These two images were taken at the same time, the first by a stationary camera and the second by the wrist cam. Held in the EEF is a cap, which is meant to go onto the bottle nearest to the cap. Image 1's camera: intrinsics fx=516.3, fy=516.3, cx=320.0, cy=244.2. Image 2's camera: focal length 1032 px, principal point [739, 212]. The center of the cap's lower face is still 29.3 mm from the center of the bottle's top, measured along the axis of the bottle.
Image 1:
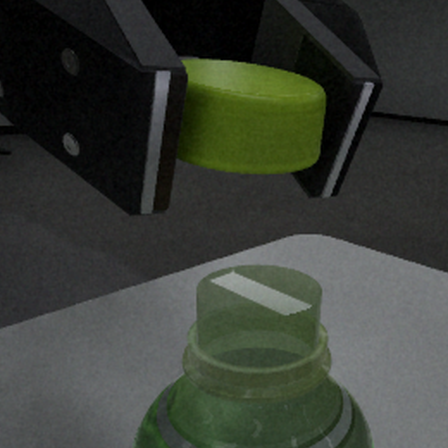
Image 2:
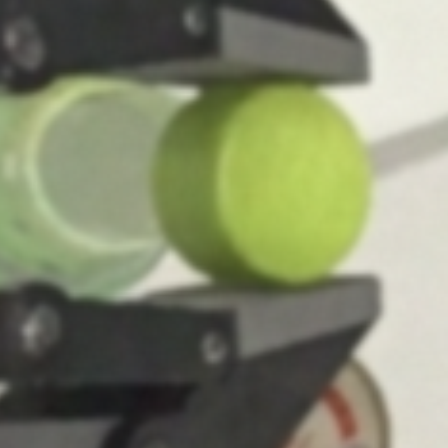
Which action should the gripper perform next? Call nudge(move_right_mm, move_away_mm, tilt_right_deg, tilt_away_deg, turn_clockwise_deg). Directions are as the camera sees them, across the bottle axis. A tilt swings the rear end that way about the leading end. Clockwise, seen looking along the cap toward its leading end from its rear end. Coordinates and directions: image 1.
nudge(4.7, 0.3, -4, 9, 0)
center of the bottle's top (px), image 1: [260, 288]
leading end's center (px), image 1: [239, 144]
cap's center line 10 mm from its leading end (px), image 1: [243, 89]
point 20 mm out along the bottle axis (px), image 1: [263, 193]
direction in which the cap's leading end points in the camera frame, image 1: [-0.15, 0.87, 0.46]
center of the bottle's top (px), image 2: [152, 164]
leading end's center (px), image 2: [242, 185]
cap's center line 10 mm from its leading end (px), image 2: [291, 183]
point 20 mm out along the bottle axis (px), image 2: [218, 159]
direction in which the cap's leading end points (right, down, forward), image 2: [-0.91, 0.02, 0.40]
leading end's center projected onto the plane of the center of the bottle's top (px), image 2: [142, 190]
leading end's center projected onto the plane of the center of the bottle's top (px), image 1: [237, 288]
